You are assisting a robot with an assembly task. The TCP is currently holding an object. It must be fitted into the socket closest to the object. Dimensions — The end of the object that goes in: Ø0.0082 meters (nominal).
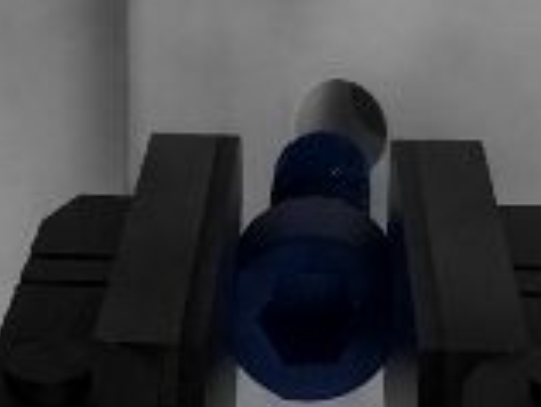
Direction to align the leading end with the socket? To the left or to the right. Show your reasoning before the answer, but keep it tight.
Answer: Leading end at x=322, y=176, socket at x=339, y=128
Gap along the axis ≈ 14.4 mm
Pushed straight in, it lands at x=382, y=135
Its miss has a component of 43.8 px to the right
Scale that way ≈ 10.17 px/mm
Offset = 43.8 / 10.17 = 4.3 mm
So: Left
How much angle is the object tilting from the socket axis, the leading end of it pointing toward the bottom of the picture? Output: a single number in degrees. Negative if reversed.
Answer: -6
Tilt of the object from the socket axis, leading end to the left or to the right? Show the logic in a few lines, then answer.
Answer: Leading end at x=322, y=176
20 mm back along its center line: x=314, y=274
If it were straight, that would be at x=220, y=243
The difference has a component of 86.4 px to the right
At about 12.12 px/mm, that's 86.4 / 12.12 = 7.1 mm
Its tail end leans asin(7.1 / 20) = 21° that way, so its leading end points to the left
So: Left
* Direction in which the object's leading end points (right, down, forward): [0.03, -0.16, 0.99]
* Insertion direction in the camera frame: [0.39, -0.06, 0.92]
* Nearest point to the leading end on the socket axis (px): x=275, y=167
